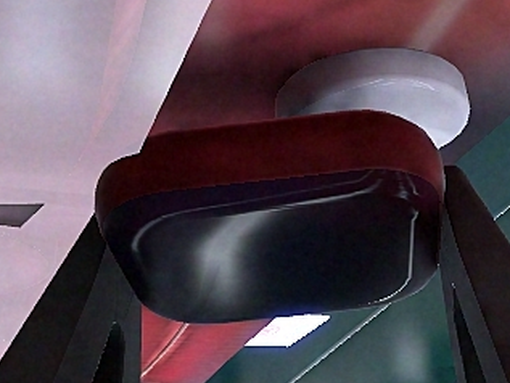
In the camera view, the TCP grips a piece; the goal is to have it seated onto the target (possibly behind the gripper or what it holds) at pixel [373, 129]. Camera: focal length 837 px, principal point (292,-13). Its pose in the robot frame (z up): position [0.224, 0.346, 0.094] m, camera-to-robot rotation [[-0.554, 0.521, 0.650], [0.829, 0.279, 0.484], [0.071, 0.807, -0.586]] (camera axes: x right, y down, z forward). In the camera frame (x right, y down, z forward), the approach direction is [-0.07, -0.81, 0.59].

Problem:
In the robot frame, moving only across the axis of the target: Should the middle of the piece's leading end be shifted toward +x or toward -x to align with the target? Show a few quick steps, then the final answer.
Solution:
Move to the right ≈ 15.0 mm, along [-0.62, 0.79, 0.00]
Move further from the camera ≈ 8.1 mm, along [0.79, 0.62, 0.00]
x: 15.0 × -0.62 + 8.1 × 0.79 = -2.9 mm
So: -x
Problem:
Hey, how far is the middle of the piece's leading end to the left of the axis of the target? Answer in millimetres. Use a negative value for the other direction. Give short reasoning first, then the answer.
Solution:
Leading end at (275,185), target at (373,129)
Gap along the axis ≈ 10.8 mm
Pushed straight on, it lands at (271,115)
Its miss has a component of 100.2 px to the left
Scale that way ≈ 6.67 px/mm
Offset = 100.2 / 6.67 = 15.0 mm
So: 15.0
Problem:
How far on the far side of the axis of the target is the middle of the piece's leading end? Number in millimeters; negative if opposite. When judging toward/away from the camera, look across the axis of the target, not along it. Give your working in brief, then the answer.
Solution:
Leading end at (275,185), target at (373,129)
Gap along the axis ≈ 10.8 mm
Pushed straight on, it lands at (271,115)
Its miss has a component of 24.4 px nearer to the camera
Scale that way ≈ 3.02 px/mm
Offset = 24.4 / 3.02 = 8.1 mm
So: -8.1
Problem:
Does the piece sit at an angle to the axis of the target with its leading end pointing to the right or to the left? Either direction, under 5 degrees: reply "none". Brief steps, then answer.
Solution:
Leading end at (275,185)
10 mm back along its center line: (279,253)
If it were straight, that would be at (280,256)
The difference has a component of 0.5 px to the right
At about 7.63 px/mm, that's 0.5 / 7.63 = 0.1 mm
Its tail end leans asin(0.1 / 10) = 1° that way, so its leading end points to the left
So: none
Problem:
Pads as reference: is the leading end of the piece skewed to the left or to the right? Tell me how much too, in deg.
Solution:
1 degree left
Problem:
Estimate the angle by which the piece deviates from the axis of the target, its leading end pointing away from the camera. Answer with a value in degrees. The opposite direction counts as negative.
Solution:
7
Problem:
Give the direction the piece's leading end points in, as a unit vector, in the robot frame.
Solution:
[0.10, 0.07, -0.99]
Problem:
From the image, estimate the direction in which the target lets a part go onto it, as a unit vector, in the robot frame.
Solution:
[0.00, 0.00, -1.00]
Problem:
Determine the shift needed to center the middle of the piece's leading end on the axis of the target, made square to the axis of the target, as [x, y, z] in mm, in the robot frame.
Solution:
[-2.9, 16.8, 0.0]
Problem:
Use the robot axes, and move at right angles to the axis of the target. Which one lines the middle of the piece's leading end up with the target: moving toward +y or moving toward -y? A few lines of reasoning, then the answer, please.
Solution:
Move to the right ≈ 15.0 mm, along [-0.62, 0.79, 0.00]
Move further from the camera ≈ 8.1 mm, along [0.79, 0.62, 0.00]
y: 15.0 × 0.79 + 8.1 × 0.62 = 16.9 mm
So: +y
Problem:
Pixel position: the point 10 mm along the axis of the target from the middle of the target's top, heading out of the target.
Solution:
(382,191)
